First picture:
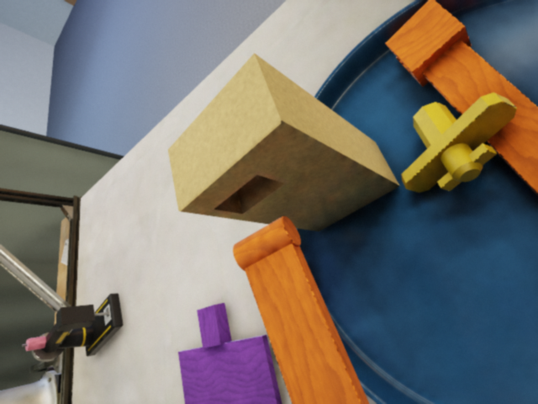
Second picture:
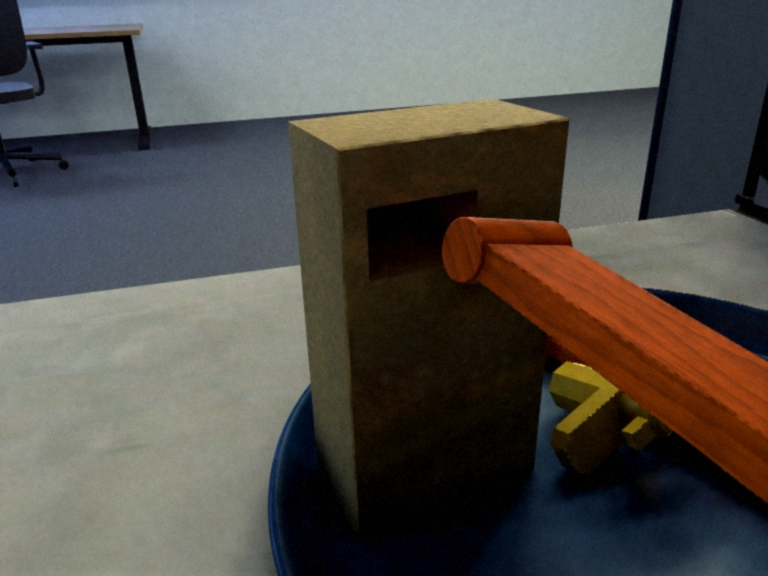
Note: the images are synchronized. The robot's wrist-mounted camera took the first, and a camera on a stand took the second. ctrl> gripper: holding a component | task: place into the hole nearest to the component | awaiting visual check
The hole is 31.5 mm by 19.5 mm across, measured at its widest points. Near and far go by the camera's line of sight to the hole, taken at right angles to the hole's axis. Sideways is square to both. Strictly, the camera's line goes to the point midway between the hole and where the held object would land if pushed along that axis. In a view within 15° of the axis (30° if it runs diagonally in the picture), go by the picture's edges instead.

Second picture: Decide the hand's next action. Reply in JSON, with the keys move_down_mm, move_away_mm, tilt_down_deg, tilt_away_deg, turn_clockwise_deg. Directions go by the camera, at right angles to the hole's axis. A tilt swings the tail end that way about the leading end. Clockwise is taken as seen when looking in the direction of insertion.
{"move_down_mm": 7.6, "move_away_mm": -1.1, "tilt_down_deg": -3, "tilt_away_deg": -5, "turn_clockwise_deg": -13}
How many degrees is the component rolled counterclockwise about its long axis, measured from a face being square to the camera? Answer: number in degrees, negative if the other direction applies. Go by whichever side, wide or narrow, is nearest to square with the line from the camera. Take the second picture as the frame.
24
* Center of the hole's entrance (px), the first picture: [249, 196]
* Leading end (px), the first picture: [260, 230]
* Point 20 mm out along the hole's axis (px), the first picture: [260, 233]
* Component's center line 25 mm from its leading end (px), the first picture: [282, 284]
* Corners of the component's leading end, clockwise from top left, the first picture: [232, 242], [281, 214], [289, 217], [242, 244]
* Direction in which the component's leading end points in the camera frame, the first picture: [-0.36, -0.85, 0.38]
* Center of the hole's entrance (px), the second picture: [424, 235]
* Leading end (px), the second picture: [489, 238]
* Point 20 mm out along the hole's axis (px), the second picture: [465, 262]
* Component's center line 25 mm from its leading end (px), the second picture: [562, 287]
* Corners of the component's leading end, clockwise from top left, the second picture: [448, 218], [536, 223], [525, 256], [438, 255]
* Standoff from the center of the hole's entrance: 21 mm
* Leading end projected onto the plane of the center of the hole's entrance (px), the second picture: [442, 212]
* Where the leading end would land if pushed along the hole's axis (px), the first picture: [248, 188]
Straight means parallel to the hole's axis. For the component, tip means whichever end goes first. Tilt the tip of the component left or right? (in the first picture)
Right
